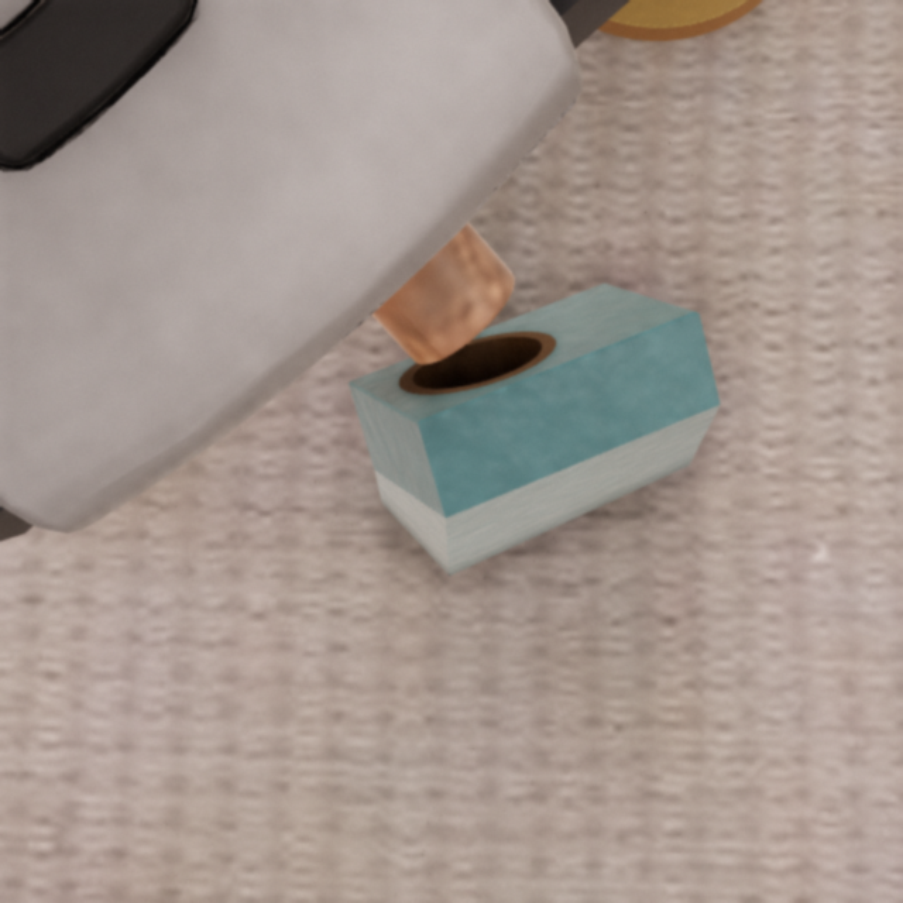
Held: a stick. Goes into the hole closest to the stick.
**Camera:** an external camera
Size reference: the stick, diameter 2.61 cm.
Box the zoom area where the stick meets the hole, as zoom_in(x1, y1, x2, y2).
zoom_in(330, 170, 580, 420)
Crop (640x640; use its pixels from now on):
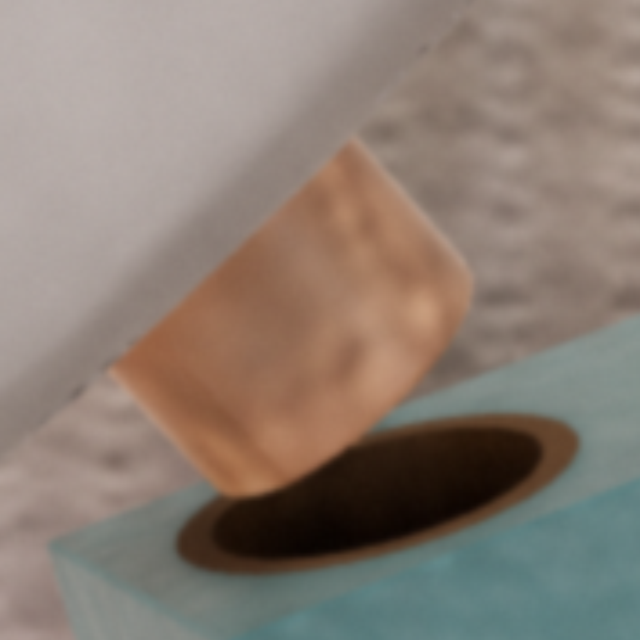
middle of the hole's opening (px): (376, 491)
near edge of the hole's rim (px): (390, 541)
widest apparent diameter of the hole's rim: 343 px
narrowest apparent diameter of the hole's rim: 100 px
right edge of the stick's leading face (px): (477, 276)
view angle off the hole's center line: 73.0°
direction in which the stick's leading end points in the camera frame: [0.64, 0.68, 0.35]
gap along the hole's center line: 9 mm
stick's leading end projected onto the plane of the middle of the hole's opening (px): (376, 490)
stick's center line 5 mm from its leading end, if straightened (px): (329, 322)
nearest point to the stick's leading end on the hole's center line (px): (346, 384)
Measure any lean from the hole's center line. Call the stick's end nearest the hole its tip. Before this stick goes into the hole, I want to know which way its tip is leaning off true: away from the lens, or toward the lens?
Away from the lens
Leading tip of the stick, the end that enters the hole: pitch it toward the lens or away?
Toward the lens
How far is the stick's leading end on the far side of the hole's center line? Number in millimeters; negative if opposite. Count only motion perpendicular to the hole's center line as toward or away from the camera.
0
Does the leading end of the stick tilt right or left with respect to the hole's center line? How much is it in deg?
right, 24.9°
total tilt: 25.3°
